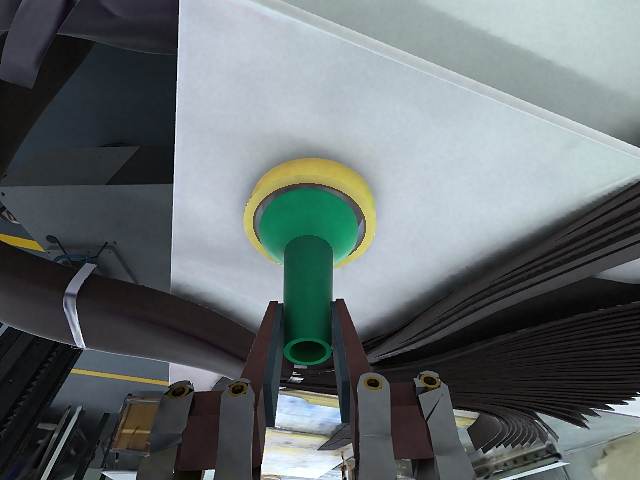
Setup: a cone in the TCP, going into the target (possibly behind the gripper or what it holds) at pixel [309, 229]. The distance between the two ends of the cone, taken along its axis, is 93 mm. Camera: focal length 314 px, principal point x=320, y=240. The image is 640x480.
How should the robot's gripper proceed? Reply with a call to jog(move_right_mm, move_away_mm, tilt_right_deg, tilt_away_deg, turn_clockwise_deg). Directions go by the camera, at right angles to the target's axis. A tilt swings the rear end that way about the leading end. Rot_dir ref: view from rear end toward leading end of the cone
jog(0.5, 4.5, -1, 5, 0)
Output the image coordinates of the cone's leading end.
x=308, y=232
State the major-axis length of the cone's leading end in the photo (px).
98 px
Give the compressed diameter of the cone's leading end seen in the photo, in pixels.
79 px
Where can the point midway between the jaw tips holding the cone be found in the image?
x=307, y=319
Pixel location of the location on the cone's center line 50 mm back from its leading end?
x=307, y=283
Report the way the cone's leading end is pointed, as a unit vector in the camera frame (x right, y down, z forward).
[-0.02, -0.62, 0.79]
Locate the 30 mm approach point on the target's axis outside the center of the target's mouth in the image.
x=307, y=259
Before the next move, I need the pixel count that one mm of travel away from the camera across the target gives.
1.0
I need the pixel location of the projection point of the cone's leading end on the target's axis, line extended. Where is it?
x=309, y=236
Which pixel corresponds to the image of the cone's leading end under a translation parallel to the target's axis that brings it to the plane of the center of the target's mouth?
x=309, y=225
